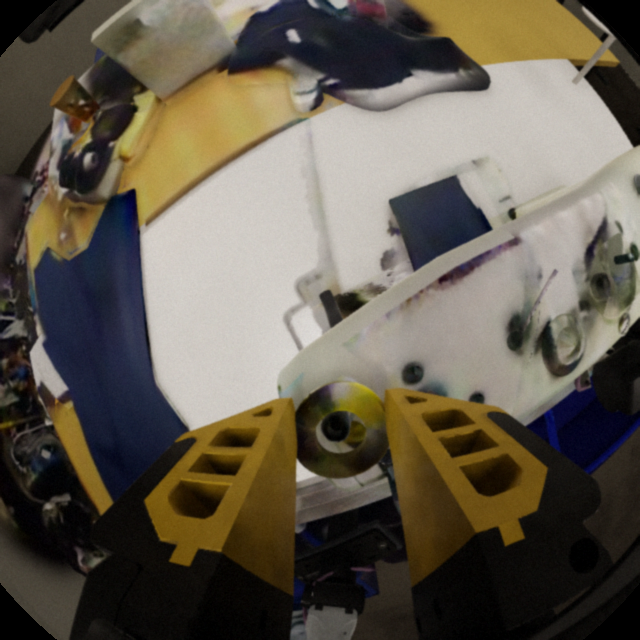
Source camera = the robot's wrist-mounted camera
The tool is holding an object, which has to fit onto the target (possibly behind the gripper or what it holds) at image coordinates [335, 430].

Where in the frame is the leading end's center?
(339, 430)
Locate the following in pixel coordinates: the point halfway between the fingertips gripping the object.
(339, 406)
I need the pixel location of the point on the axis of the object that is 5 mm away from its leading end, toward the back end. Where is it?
(339, 435)
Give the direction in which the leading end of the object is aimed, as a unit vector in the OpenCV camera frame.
[0.05, 0.03, 1.00]
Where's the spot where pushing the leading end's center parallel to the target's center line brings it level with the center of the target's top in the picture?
(340, 424)
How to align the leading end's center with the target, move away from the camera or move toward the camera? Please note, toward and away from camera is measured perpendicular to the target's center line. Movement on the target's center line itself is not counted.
away
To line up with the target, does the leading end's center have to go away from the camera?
yes
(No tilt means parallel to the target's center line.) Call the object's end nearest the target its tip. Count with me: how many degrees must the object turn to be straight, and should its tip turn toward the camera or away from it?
4 degrees, toward the camera.
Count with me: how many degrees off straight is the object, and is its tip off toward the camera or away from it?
4 degrees, away from the camera.
